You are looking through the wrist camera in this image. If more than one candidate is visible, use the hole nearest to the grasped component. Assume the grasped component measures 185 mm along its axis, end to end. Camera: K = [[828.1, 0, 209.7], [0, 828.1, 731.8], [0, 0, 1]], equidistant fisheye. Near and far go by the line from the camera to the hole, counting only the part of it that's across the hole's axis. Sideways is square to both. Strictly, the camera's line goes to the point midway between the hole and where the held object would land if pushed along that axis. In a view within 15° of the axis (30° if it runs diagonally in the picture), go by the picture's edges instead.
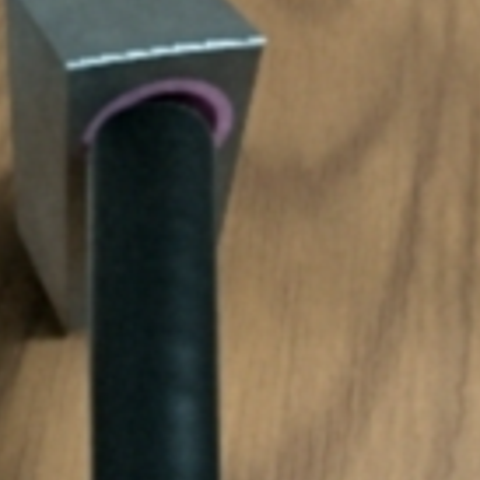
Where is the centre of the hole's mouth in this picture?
(158, 134)
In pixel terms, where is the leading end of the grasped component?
(153, 130)
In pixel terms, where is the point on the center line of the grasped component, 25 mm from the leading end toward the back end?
(152, 233)
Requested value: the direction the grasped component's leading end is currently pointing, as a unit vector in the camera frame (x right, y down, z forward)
[-0.03, -0.98, 0.18]
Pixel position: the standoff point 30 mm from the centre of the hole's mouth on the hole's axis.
(235, 249)
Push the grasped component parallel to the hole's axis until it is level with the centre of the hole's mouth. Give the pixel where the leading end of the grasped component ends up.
(145, 119)
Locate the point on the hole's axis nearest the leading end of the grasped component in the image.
(166, 145)
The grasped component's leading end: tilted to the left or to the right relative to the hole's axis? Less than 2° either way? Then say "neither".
right
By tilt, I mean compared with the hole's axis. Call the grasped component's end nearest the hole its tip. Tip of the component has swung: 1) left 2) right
2
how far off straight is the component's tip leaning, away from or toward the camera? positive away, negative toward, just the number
+10°
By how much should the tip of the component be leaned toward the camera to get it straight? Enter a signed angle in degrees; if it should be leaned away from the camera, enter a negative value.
10°
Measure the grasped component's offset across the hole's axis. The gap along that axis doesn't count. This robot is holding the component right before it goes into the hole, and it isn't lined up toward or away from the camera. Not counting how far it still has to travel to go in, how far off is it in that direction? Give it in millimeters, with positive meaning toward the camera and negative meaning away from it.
+5 mm
